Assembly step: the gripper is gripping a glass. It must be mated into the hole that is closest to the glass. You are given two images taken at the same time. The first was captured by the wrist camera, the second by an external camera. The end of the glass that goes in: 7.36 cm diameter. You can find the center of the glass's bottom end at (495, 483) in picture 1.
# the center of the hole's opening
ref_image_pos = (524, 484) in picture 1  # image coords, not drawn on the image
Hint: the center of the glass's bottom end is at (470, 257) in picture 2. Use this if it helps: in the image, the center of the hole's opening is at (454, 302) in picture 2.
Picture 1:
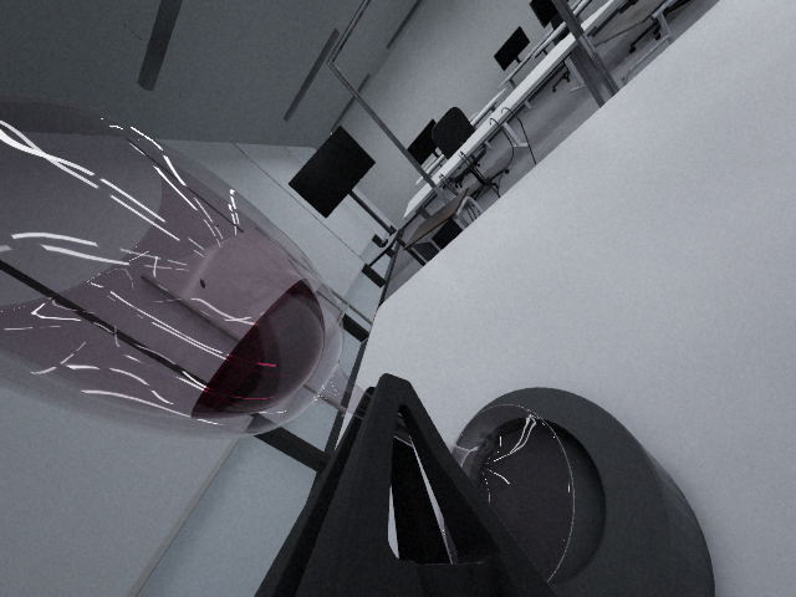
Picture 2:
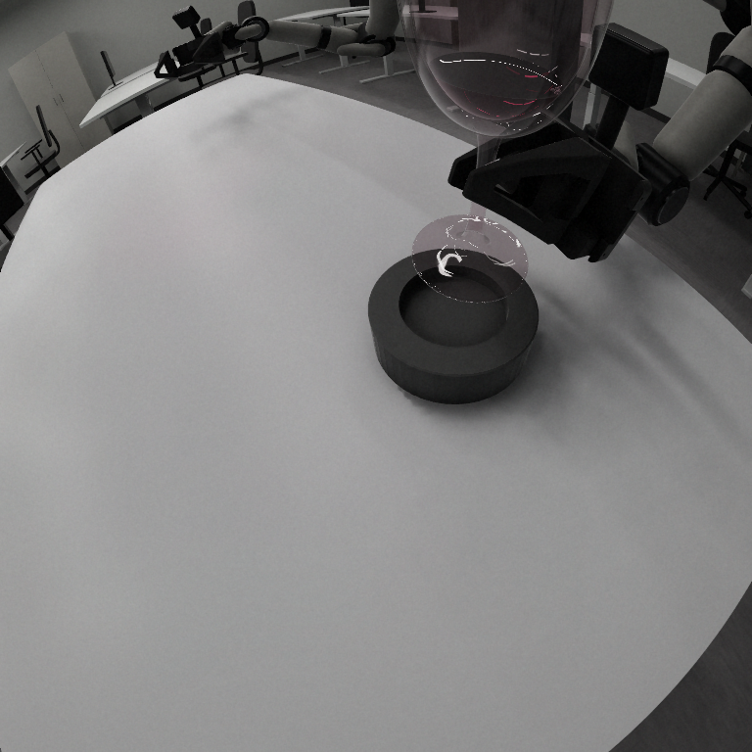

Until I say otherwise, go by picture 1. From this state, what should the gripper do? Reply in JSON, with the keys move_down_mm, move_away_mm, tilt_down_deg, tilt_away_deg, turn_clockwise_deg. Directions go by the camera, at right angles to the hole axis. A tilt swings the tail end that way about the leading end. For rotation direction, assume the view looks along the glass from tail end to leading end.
{"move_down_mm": -7.7, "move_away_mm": 10.5, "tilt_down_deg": -4, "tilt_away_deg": -6, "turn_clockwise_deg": 0}
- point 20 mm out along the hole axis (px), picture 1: (501, 467)
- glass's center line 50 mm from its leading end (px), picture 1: (409, 432)
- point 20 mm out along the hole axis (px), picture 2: (455, 280)
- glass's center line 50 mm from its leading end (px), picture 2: (480, 194)
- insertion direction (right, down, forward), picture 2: [0.12, 0.53, 0.84]
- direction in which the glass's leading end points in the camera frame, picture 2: [0.07, 0.42, 0.90]
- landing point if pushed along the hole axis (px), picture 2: (467, 292)
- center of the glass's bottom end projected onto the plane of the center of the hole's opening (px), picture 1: (536, 512)

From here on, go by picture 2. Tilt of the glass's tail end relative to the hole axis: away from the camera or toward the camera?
toward

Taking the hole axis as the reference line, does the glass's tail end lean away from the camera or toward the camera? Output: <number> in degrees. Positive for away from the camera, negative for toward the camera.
-6

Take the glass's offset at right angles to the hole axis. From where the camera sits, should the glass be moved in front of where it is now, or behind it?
in front

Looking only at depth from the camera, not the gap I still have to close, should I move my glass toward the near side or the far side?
Toward the near side.
